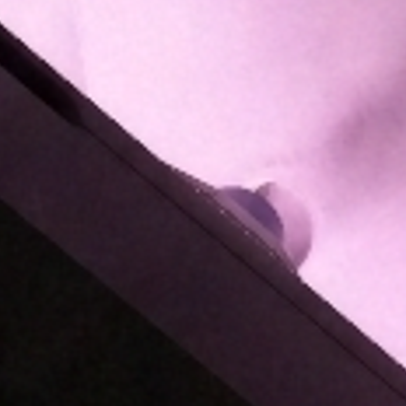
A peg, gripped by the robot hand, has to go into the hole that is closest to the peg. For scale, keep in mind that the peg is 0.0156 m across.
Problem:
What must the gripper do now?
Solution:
Tilt the peg's rear end 12 degrees toward the top of the picture and 5 degrees further from the camera, pivoting on its leading end. Move the peg 3.2 mm further from the camera. Then slide it straight in.
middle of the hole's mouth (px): (265,229)
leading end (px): (234,236)
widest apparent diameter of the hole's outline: 100 px
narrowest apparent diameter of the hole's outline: 92 px
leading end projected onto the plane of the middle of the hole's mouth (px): (282,223)
